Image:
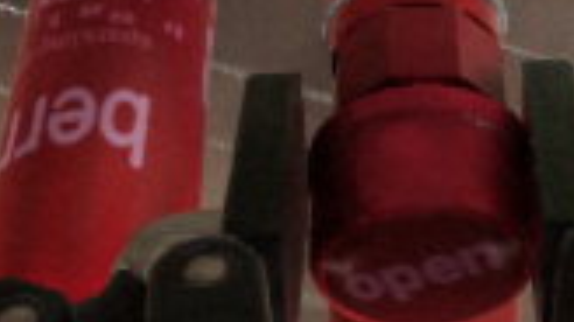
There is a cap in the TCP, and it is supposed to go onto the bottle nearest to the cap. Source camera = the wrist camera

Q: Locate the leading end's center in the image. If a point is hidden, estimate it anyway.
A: (421, 157)
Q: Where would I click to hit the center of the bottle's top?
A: (420, 131)
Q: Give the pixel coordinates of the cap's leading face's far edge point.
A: (424, 223)
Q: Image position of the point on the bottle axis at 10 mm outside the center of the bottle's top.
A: (423, 192)
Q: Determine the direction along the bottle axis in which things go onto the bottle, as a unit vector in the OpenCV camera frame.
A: [-0.08, -0.65, 0.75]
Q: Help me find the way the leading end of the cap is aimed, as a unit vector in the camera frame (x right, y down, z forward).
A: [-0.06, -0.67, 0.74]
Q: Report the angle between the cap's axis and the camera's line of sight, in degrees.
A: 53
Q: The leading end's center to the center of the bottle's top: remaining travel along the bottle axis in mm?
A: 5.8 mm
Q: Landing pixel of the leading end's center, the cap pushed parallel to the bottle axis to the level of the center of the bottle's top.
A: (419, 123)
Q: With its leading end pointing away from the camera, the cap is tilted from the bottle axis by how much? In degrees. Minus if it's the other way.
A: -1
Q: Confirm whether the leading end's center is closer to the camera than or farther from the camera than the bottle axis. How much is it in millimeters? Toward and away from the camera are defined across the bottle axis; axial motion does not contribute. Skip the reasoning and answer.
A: 1.8 mm closer
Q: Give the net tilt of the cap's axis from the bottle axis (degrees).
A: 1
